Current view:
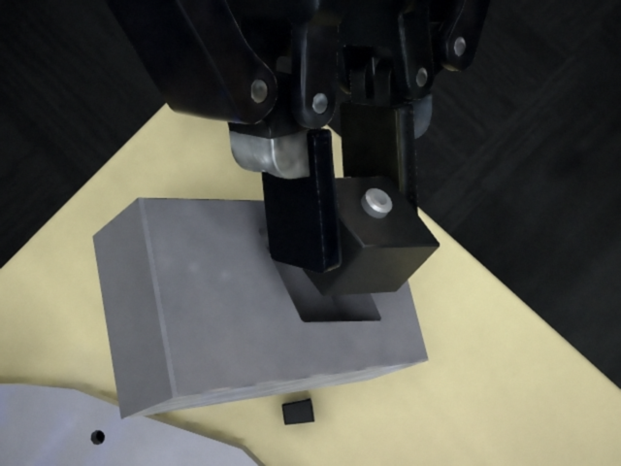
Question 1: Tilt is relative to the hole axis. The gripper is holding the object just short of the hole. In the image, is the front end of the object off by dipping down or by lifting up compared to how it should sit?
down
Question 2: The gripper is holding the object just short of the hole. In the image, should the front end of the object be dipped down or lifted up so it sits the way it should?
up
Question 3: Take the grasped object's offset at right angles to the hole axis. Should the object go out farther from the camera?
No
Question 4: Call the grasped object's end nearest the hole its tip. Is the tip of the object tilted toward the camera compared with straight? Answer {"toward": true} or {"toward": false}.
{"toward": false}
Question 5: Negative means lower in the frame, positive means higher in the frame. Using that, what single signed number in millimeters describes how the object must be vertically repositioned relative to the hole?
-1.8 mm
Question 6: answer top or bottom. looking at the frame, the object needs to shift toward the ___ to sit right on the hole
bottom
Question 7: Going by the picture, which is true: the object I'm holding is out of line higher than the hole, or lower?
higher
